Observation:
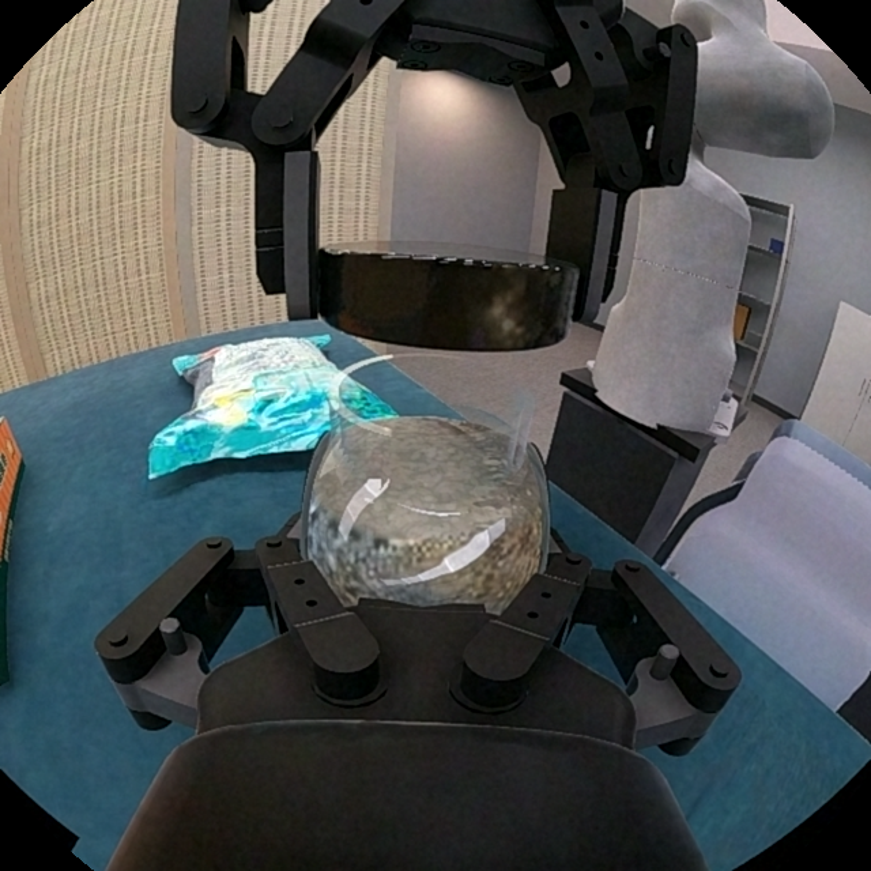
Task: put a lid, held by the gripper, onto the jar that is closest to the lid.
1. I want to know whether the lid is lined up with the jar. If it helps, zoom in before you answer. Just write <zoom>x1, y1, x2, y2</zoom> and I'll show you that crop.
<zoom>240, 160, 600, 520</zoom>
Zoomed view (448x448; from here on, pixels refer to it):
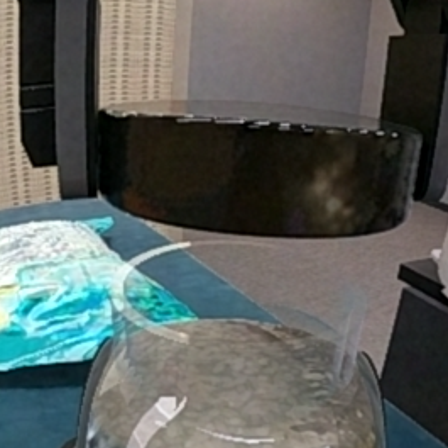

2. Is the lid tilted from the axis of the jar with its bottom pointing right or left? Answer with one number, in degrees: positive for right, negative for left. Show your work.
Bottom at (255, 189)
10 mm back along its center line: (259, 143)
If it were straight, that would be at (259, 143)
The difference has a component of 0.2 px left
At about 4.86 px/mm, that's 0.2 / 4.86 = 0.0 mm
Its back end leans asin(0.0 / 10) = 0° that way
Final answer: 0

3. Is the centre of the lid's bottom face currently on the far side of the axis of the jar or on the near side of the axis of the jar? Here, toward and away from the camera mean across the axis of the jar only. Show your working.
Bottom at (255, 189), jar at (239, 282)
Gap along the axis ≈ 22.8 mm
Pushed straight on, it lands at (248, 286)
Its miss has a component of 3.5 px to the near side
Scale that way ≈ 1.77 px/mm
Offset = 3.5 / 1.77 = 2.0 mm
Final answer: near side

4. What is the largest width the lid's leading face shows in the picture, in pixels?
311 px

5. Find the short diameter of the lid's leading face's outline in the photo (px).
75 px

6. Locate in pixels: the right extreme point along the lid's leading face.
(403, 205)

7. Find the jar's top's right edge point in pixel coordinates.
(365, 293)

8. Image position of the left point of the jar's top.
(113, 274)

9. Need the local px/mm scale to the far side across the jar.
1.7

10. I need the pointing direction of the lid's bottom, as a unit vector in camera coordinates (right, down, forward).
[-0.06, 0.85, 0.52]

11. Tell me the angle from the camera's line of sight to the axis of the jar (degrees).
66°

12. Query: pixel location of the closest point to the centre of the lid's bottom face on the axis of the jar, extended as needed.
(246, 186)

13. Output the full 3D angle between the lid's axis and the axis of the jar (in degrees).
0°
